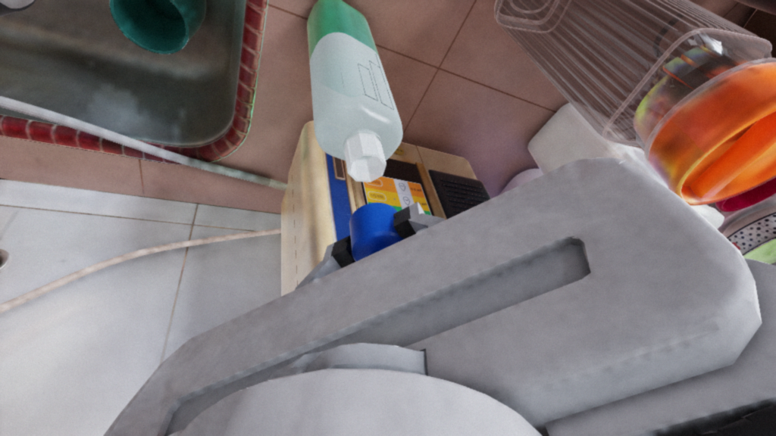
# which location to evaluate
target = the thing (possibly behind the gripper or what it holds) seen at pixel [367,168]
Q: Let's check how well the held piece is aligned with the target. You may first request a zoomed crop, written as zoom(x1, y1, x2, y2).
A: zoom(290, 100, 470, 280)
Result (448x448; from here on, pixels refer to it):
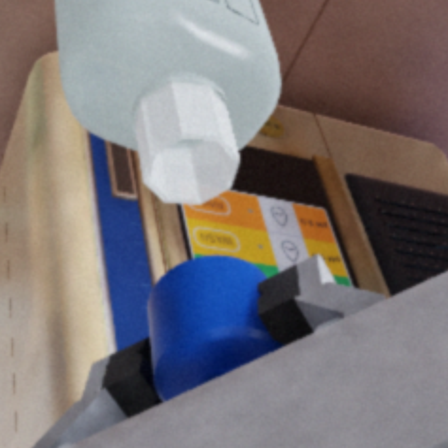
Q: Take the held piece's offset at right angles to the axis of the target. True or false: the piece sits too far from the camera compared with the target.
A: True
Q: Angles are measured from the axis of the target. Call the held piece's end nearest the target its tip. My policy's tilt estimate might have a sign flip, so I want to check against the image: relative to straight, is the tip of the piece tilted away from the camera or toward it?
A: The tip is tilted away from the camera.
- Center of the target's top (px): (191, 171)
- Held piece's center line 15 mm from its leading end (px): (218, 348)
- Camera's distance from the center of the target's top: 20.3 cm
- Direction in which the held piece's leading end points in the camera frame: [-0.14, -0.66, 0.74]
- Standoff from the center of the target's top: 30.2 mm
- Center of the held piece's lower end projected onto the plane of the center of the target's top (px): (192, 209)
